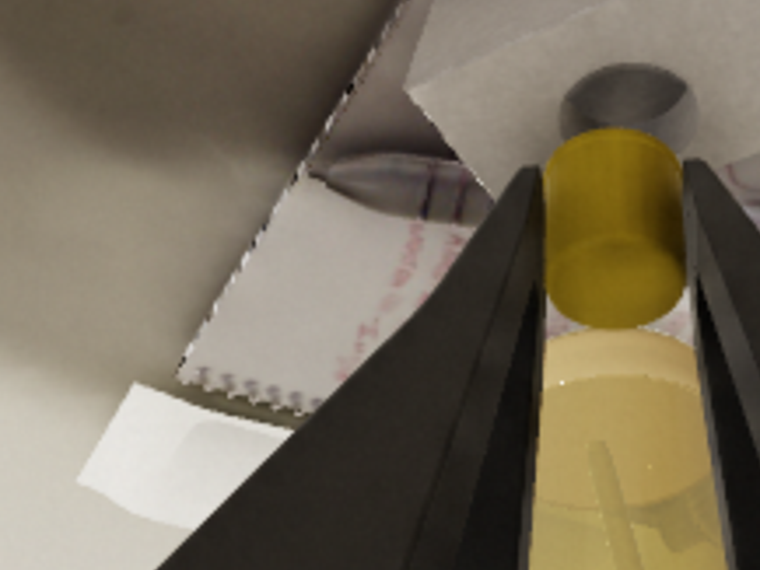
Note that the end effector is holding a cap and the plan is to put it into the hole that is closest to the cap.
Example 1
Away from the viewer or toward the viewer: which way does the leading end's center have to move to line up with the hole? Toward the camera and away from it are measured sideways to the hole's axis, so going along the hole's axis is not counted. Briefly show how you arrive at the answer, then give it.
Leading end at [613, 180], hole at [629, 119]
Gap along the axis ≈ 8.3 mm
Pushed straight in, it lands at [611, 142]
Its miss has a component of 21.7 px away from the viewer
Scale that way ≈ 4.61 px/mm
Offset = 21.7 / 4.61 = 4.7 mm
=> toward
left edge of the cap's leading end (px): [543, 184]
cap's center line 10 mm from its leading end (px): [614, 233]
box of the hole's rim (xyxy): [557, 62, 699, 171]
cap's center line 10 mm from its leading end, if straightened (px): [615, 233]
